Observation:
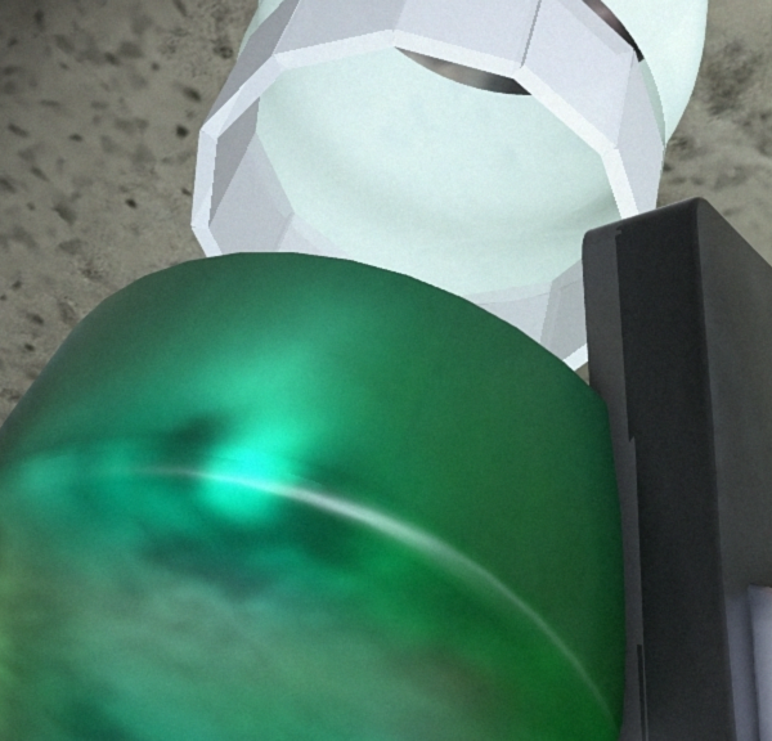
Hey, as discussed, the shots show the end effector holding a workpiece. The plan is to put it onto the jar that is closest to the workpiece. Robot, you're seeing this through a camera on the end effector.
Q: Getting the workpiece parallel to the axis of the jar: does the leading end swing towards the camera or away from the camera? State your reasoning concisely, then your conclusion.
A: If it were straight, the workpiece would be seen about 49° from end-on
It's seen about 48° from end-on
Its back end leans 49 - 48 = 1° towards the camera, so its leading end points away from the camera
Final answer: Towards

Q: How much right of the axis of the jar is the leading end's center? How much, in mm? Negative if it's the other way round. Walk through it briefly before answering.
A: Leading end at (356, 528), jar at (416, 238)
Gap along the axis ≈ 31.5 mm
Pushed straight on, it lands at (446, 230)
Its miss has a component of 25.5 px right
Scale that way ≈ 12.95 px/mm
Offset = 25.5 / 12.95 = 2.0 mm
Final answer: 2.0

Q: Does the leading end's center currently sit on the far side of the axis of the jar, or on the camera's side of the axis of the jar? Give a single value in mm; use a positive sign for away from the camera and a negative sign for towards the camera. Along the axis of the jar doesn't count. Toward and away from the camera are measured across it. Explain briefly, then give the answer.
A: Leading end at (356, 528), jar at (416, 238)
Gap along the axis ≈ 31.5 mm
Pushed straight on, it lands at (446, 230)
Its miss has a component of 16.5 px towards the camera
Scale that way ≈ 10.13 px/mm
Offset = 16.5 / 10.13 = 1.6 mm
Final answer: -1.6

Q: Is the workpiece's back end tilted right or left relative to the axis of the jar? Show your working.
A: Leading end at (356, 528)
10 mm back along its center line: (303, 646)
If it were straight, that would be at (319, 655)
The difference has a component of 17.6 px left
At about 17.4 px/mm, that's 17.6 / 17.4 = 1.0 mm
Its back end leans asin(1.0 / 10) = 6° that way, so its leading end points right
Final answer: Left
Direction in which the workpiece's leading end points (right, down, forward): [0.21, -0.60, 0.77]
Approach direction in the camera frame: [0.12, -0.66, 0.74]
